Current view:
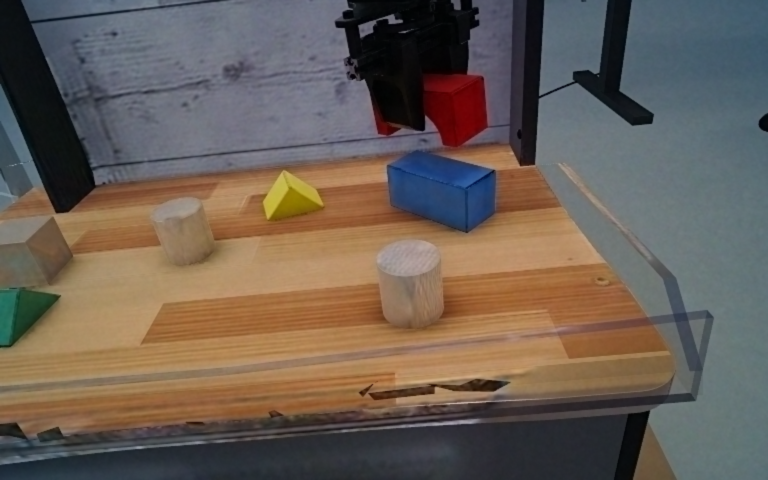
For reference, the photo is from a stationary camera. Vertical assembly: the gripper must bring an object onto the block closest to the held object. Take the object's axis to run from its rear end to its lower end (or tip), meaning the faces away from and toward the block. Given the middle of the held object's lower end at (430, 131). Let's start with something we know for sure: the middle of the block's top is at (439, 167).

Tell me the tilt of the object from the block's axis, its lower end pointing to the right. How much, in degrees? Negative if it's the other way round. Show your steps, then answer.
Lower end at (430, 131)
20 mm back along its center line: (425, 97)
If it were straight, that would be at (428, 96)
The difference has a component of 3.0 px to the left
At about 1.79 px/mm, that's 3.0 / 1.79 = 1.7 mm
Its rear end leans asin(1.7 / 20) = 5° that way, so its lower end points to the right
=> 5
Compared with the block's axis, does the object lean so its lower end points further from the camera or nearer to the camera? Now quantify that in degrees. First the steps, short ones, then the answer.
Lower end at (430, 131)
20 mm back along its center line: (425, 97)
If it were straight, that would be at (428, 96)
The difference has a component of 0.2 px nearer to the camera
At about 0.52 px/mm, that's 0.2 / 0.52 = 0.4 mm
Its rear end leans asin(0.4 / 20) = 1° that way, so its lower end points further from the camera
=> further, 1 deg
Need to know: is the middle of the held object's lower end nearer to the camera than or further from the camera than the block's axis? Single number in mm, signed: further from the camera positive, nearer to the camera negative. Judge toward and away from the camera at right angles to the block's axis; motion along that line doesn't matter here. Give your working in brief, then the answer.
Lower end at (430, 131), block at (439, 167)
Gap along the axis ≈ 19.4 mm
Pushed straight on, it lands at (432, 161)
Its miss has a component of 5.8 px further from the camera
Scale that way ≈ 0.68 px/mm
Offset = 5.8 / 0.68 = 8.5 mm
=> 8.5
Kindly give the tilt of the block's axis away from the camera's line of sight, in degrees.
66 deg
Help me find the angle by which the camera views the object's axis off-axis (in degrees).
69 deg
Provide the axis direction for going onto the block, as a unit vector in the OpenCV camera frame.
[0.10, 0.85, 0.52]
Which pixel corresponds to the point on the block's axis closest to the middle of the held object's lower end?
(437, 135)
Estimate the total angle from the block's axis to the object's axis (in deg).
5 deg
